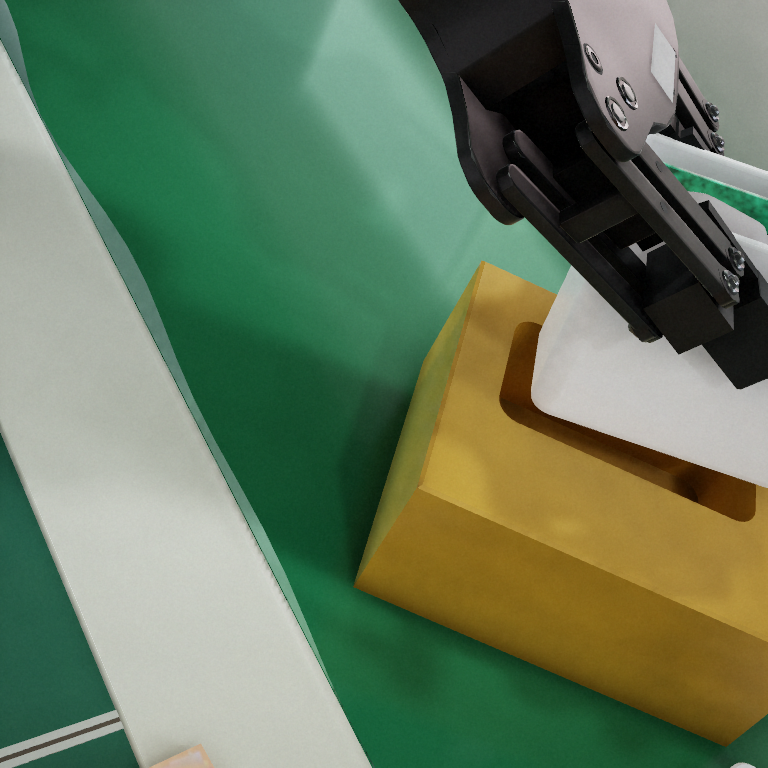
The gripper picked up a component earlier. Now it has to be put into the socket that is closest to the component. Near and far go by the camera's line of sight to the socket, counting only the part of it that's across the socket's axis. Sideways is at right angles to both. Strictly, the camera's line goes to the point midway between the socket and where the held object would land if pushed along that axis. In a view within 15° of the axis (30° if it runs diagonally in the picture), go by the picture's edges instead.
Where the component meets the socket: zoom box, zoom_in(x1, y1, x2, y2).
zoom_in(328, 140, 768, 580)
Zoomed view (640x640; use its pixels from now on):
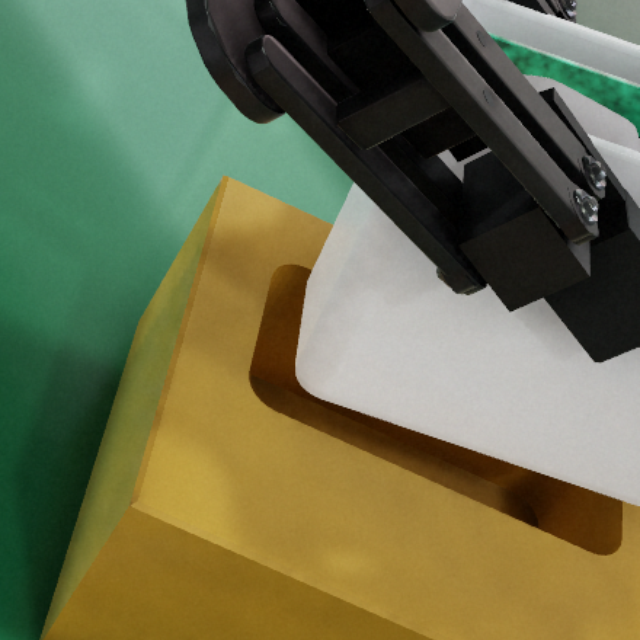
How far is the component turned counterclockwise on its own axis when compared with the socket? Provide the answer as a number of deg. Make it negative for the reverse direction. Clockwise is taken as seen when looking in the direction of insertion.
1
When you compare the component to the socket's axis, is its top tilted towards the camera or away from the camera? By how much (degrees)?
1 degree away
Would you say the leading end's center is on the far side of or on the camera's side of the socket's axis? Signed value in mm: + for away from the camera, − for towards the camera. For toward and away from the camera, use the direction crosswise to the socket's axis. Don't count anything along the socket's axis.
2
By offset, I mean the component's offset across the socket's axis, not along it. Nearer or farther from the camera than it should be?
farther
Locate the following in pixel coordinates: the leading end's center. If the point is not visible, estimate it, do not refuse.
(479, 391)
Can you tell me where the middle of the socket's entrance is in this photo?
(443, 405)
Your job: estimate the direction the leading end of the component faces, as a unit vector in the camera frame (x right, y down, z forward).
[-0.27, 0.71, 0.65]
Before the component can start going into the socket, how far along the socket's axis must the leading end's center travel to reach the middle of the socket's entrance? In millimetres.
5 mm
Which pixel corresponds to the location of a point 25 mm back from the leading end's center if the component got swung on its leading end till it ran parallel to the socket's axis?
(566, 284)
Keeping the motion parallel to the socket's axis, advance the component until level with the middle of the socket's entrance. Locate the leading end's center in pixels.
(464, 409)
